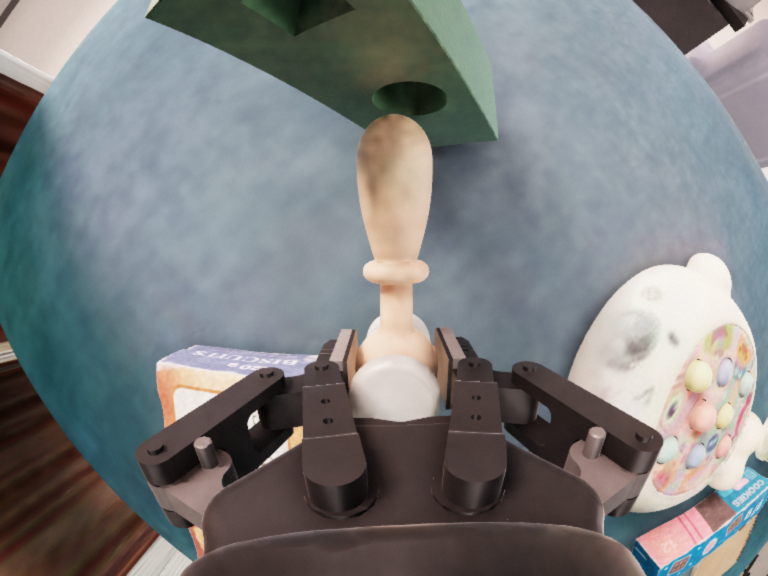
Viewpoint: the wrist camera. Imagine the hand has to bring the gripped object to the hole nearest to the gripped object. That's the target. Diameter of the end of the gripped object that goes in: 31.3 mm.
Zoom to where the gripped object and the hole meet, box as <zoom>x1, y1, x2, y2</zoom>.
<zoom>140, 40, 610, 510</zoom>
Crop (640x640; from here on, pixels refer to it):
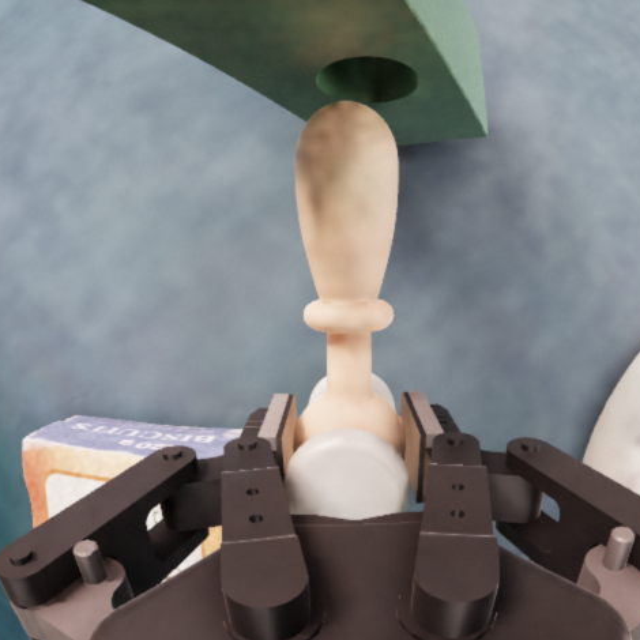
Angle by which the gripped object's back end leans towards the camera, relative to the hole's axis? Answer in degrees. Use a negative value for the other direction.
-8
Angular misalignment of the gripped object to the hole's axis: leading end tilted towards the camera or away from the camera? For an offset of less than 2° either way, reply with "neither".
towards
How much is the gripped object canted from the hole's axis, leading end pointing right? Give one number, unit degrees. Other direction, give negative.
-1
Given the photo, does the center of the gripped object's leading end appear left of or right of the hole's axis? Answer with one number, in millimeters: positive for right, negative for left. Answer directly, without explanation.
-7.0
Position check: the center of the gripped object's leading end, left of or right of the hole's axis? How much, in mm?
left, 7.0 mm
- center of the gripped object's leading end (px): (345, 102)
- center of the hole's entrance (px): (367, 81)
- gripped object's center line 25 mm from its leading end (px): (346, 180)
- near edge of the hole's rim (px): (368, 56)
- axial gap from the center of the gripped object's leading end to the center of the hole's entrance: 9.4 mm
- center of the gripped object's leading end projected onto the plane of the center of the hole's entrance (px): (345, 77)
